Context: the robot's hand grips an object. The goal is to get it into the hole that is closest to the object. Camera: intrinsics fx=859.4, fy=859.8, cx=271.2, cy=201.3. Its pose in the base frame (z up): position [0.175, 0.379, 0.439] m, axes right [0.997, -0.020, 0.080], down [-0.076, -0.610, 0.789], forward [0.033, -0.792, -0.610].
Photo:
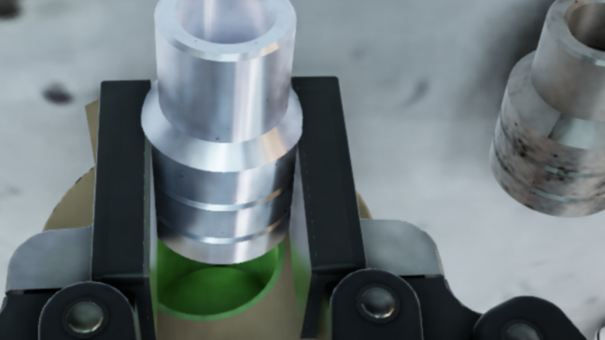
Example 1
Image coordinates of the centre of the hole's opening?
(206, 253)
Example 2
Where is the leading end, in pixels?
(221, 208)
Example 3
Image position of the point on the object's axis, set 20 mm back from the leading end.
(223, 126)
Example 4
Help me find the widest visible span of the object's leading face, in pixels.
147
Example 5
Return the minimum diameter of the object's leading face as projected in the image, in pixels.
111
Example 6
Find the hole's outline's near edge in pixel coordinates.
(214, 314)
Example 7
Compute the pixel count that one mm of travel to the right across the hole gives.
5.3
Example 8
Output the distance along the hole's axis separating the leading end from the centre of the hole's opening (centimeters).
1.26
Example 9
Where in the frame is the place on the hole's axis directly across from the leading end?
(201, 212)
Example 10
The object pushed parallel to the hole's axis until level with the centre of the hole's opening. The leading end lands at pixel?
(225, 248)
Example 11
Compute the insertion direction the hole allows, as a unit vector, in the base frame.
[0.00, -1.00, 0.00]
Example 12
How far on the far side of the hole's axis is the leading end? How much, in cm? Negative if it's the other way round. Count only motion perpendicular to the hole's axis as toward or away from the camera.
0.04
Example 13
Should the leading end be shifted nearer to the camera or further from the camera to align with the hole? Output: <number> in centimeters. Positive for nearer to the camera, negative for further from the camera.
0.04
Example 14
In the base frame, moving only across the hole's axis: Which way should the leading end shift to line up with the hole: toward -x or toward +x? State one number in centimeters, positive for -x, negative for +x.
0.36
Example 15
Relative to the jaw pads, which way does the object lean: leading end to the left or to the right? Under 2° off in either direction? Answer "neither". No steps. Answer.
neither
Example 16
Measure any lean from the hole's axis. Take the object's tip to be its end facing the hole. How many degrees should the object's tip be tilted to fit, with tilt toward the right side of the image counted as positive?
5.0°
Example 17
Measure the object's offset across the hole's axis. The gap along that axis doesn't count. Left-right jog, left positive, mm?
3.6 mm
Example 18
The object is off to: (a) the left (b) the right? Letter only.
b
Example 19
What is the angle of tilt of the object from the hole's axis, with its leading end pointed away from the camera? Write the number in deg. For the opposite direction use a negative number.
-3.1
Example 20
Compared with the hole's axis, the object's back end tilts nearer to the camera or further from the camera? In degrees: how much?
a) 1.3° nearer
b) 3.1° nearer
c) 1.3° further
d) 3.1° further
d
